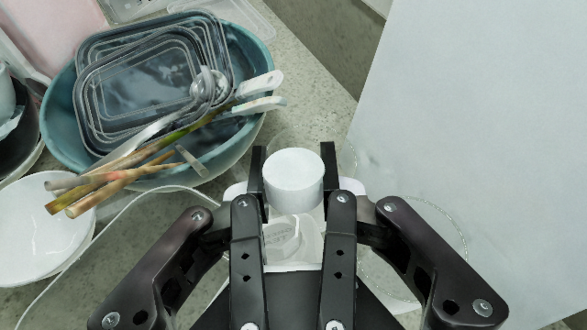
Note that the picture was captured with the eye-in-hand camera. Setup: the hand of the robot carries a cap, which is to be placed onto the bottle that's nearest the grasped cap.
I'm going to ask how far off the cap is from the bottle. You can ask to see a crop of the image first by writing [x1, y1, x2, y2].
[200, 90, 380, 270]
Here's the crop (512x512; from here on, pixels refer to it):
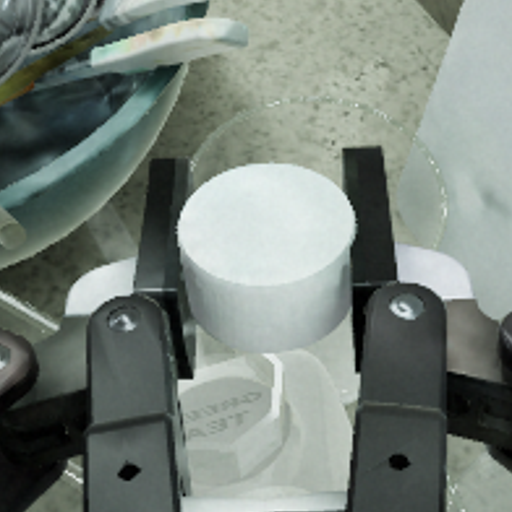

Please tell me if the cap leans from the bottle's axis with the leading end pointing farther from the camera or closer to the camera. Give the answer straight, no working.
Closer

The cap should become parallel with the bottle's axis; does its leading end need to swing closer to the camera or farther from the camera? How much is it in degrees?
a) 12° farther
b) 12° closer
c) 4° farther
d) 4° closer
a

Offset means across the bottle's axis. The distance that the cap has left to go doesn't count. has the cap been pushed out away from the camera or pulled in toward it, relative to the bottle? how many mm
pushed out away from the camera, 15.5 mm

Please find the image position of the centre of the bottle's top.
[213, 385]

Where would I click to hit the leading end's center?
[270, 286]

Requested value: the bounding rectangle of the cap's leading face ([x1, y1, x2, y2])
[186, 227, 355, 354]

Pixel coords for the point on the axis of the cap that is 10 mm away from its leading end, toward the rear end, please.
[267, 248]

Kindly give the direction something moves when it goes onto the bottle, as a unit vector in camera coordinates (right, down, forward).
[0.05, 0.56, 0.82]

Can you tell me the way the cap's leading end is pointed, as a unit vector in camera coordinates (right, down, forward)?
[0.05, 0.72, 0.69]

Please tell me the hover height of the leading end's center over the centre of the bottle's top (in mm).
4.0

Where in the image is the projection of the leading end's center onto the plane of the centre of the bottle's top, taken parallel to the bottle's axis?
[271, 297]
